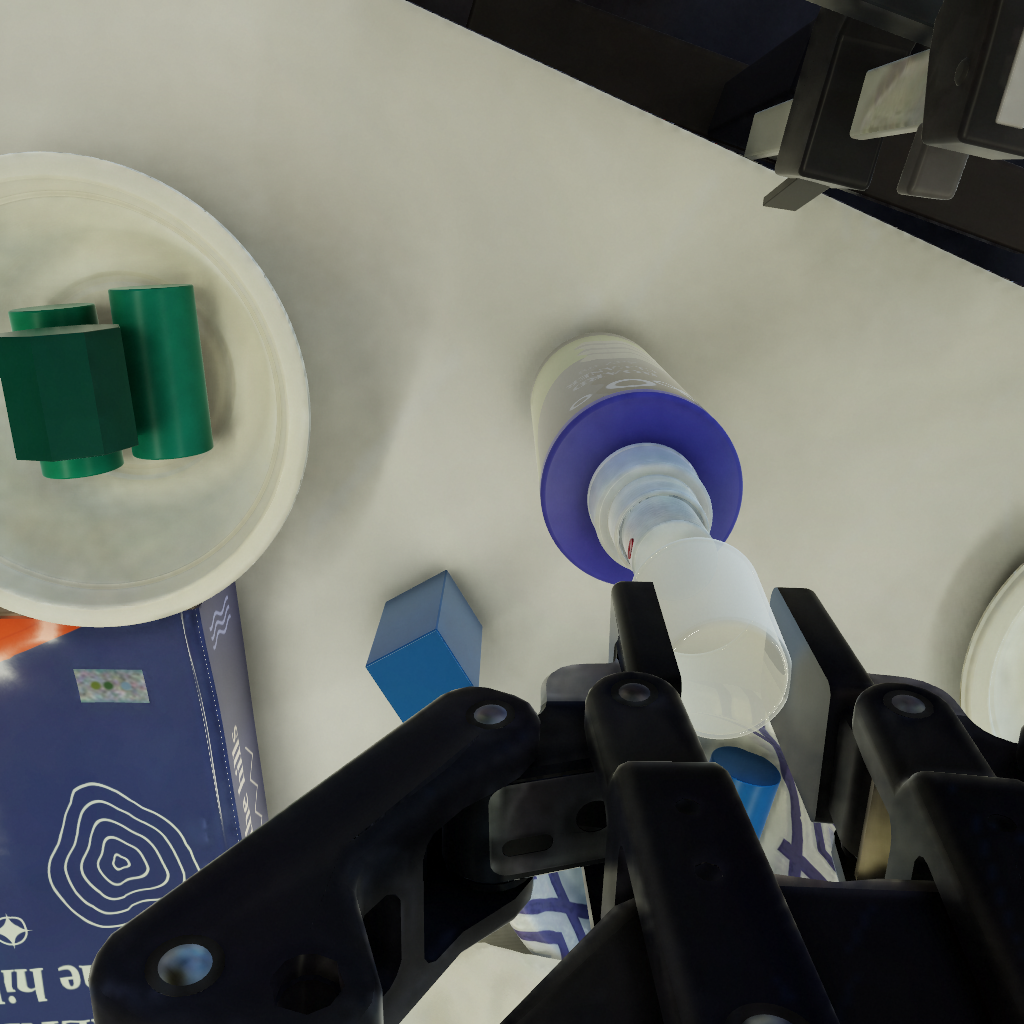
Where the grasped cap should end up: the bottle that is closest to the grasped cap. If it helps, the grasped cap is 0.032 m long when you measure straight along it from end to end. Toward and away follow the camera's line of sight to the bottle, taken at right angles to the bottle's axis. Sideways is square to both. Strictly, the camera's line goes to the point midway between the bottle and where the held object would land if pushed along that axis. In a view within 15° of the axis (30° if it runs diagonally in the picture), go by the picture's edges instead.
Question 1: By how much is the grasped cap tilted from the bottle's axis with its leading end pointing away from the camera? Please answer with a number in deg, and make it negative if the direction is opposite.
-1.9

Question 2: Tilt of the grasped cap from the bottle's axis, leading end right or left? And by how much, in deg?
2.2° right

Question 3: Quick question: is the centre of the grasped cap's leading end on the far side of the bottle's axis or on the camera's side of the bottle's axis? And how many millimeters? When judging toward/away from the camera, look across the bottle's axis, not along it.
2.2 mm to the far side

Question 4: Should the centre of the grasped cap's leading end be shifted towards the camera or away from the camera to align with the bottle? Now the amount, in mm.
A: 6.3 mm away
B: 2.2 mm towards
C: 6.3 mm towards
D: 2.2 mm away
B

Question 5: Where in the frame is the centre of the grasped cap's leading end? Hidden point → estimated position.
(694, 598)

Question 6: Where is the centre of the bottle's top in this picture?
(675, 562)

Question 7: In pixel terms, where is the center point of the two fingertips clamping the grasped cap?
(706, 632)

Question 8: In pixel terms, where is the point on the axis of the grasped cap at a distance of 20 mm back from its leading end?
(712, 647)

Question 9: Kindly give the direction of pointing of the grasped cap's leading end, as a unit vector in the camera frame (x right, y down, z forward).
[0.02, -0.33, 0.94]

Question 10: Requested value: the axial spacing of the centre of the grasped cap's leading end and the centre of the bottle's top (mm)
14.9

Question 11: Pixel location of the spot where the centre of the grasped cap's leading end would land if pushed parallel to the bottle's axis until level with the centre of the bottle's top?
(681, 570)
